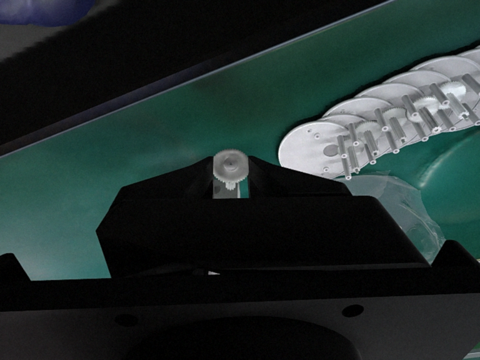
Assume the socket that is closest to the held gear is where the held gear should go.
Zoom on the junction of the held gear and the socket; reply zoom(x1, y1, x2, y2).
zoom(170, 140, 280, 250)
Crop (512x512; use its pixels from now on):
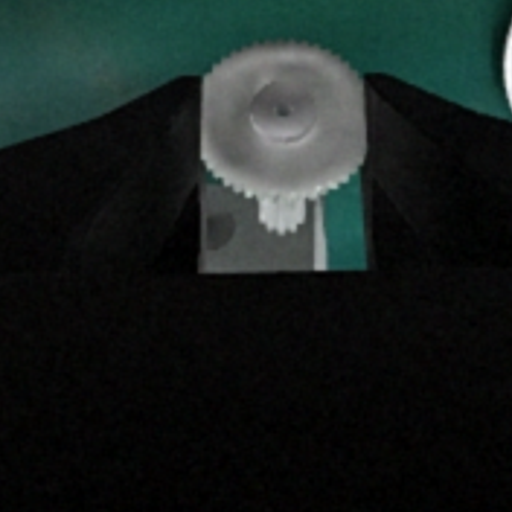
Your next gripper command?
Swing the held gear's back end 5° left, pivoting on its leading end. Move the held gear 11 mm left and 18 mm farther from the camera. Then guide it straight in.
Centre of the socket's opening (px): (210, 227)
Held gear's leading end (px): (282, 214)
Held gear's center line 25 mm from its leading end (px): (283, 119)
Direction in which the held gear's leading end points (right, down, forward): [-0.04, 0.46, 0.89]
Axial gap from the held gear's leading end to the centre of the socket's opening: 34 mm
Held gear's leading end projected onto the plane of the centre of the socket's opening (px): (299, 309)
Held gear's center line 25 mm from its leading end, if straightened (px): (265, 119)
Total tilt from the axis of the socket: 5°
